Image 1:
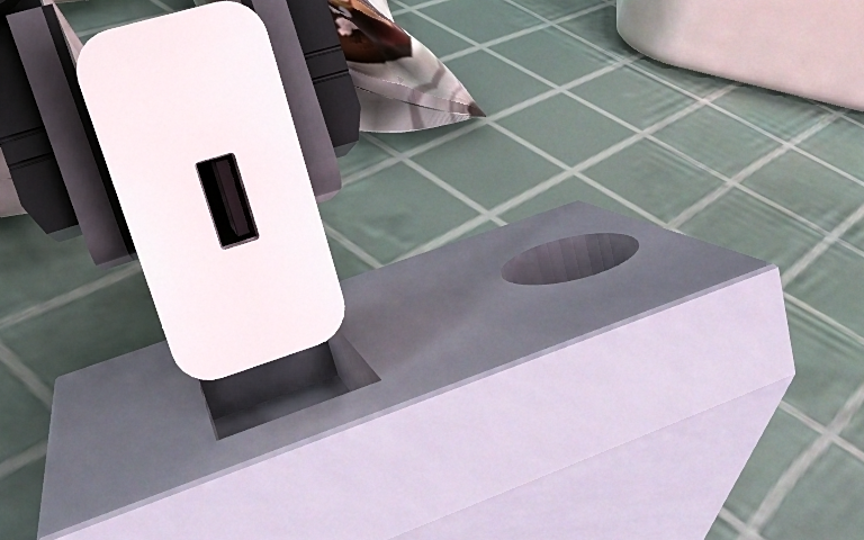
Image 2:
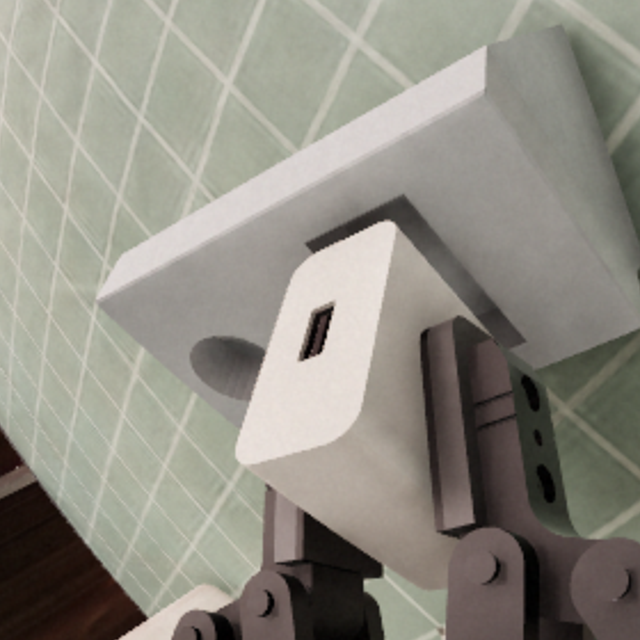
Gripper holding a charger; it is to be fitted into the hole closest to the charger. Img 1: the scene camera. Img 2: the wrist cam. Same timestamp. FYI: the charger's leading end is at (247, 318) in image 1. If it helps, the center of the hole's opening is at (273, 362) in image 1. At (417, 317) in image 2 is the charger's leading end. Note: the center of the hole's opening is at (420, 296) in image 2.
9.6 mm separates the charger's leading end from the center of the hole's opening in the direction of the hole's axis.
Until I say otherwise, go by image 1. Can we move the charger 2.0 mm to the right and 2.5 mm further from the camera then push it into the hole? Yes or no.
Yes. It's already straight, so go ahead.
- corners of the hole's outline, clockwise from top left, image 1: (187, 347), (316, 303), (382, 380), (216, 441)
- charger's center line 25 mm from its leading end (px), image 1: (201, 175)
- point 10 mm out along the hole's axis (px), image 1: (256, 309)
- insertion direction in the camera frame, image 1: [0.25, 0.93, 0.29]
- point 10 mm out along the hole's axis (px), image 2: (415, 328)
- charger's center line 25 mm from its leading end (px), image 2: (404, 412)
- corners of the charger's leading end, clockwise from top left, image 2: (303, 258), (391, 216), (522, 367), (438, 396)
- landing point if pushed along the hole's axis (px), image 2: (422, 285)
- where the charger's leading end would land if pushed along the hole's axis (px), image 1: (263, 370)
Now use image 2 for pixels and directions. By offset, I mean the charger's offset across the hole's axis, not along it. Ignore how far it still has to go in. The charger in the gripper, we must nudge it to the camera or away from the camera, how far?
Away from the camera, 3.2 mm.
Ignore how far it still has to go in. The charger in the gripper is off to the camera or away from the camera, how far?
To the camera, 3.2 mm.
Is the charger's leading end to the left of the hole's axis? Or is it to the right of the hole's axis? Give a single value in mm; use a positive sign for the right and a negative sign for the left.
0.1
